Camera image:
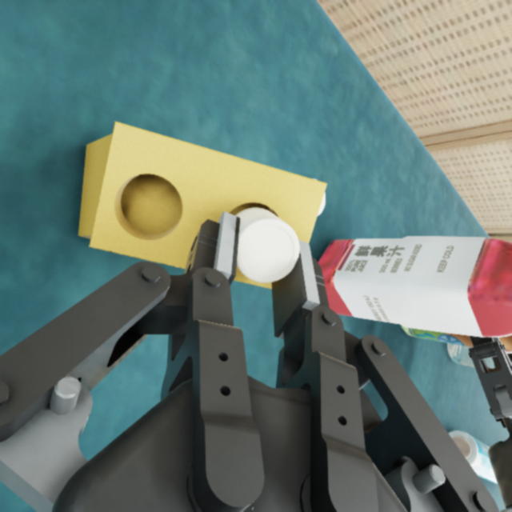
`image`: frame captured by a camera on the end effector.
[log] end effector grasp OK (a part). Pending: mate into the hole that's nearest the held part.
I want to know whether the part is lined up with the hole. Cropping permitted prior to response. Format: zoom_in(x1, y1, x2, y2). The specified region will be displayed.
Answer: zoom_in(200, 150, 330, 280)
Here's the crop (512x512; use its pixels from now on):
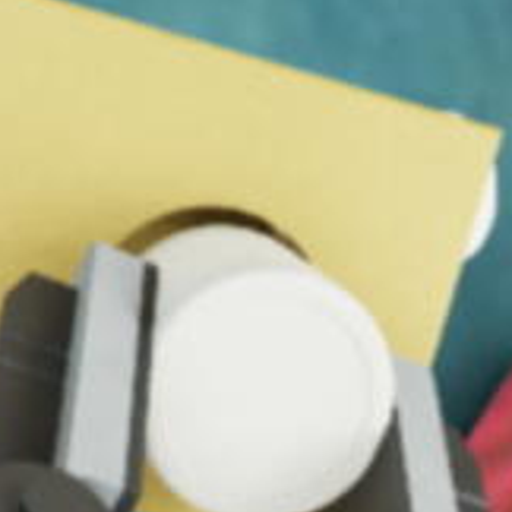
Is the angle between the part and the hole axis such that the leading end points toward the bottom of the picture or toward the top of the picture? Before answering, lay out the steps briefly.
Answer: Leading end at (215, 339)
20 mm back along its center line: (254, 384)
If it were straight, that would be at (243, 375)
The difference has a component of 9.9 px toward the bottom of the picture
At about 10.04 px/mm, that's 9.9 / 10.04 = 1.0 mm
Its back end leans asin(1.0 / 20) = 3° that way, so its leading end points toward the top of the picture
Final answer: Up
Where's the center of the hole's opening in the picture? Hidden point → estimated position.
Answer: (207, 331)
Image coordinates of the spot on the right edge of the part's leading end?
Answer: (326, 335)
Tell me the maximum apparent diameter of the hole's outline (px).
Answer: 250
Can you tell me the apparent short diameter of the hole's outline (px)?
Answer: 242
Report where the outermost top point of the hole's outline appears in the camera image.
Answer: (207, 205)
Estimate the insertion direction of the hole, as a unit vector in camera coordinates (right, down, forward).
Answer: [-0.14, -0.22, 0.96]
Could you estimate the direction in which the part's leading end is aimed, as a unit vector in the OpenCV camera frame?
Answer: [-0.20, -0.27, 0.94]
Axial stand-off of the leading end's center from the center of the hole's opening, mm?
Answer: Can't tell exactly when looking along the axis: about 1 to 20 mm. A side view would settle it.
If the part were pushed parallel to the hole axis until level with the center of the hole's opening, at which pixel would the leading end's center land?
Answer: (207, 329)
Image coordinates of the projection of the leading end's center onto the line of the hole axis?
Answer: (214, 340)
